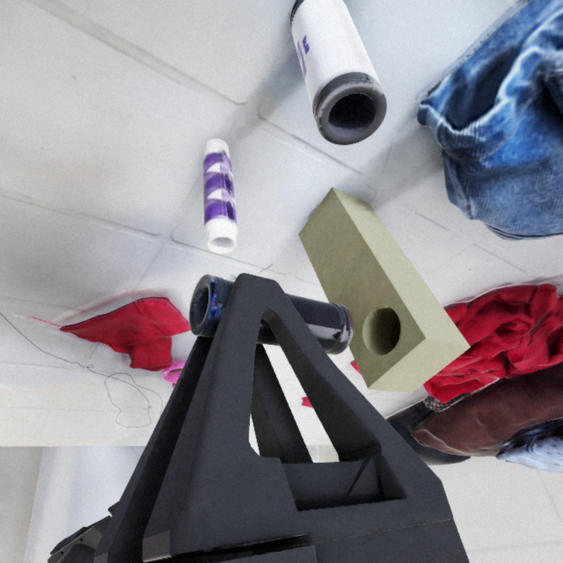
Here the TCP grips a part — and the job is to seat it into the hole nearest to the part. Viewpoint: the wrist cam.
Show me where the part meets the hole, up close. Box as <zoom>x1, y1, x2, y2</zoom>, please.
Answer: <zoom>120, 160, 440, 480</zoom>
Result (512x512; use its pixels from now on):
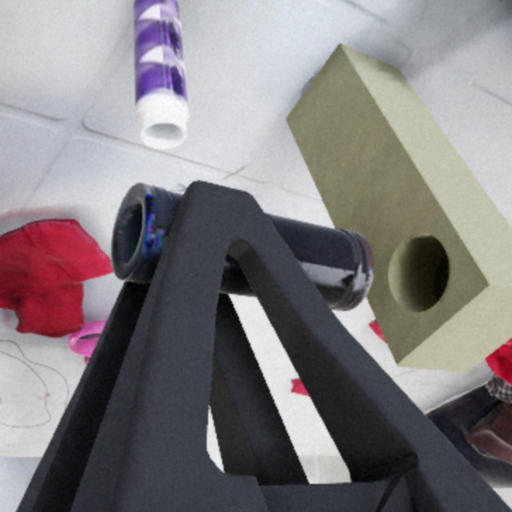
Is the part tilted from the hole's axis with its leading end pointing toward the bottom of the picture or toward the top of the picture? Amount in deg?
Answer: 0°
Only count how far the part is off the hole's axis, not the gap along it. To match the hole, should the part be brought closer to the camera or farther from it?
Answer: Closer
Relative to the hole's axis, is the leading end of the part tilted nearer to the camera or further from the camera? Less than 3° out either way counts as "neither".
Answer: neither
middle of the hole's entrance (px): x=417, y=272
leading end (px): x=347, y=271
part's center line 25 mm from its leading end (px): x=262, y=255
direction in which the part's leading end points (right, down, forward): [0.83, 0.20, 0.51]
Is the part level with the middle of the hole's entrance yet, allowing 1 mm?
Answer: no
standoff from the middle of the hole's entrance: 21 mm
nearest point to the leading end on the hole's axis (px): x=358, y=260
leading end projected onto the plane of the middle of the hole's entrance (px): x=405, y=281
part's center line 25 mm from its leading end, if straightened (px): x=263, y=255
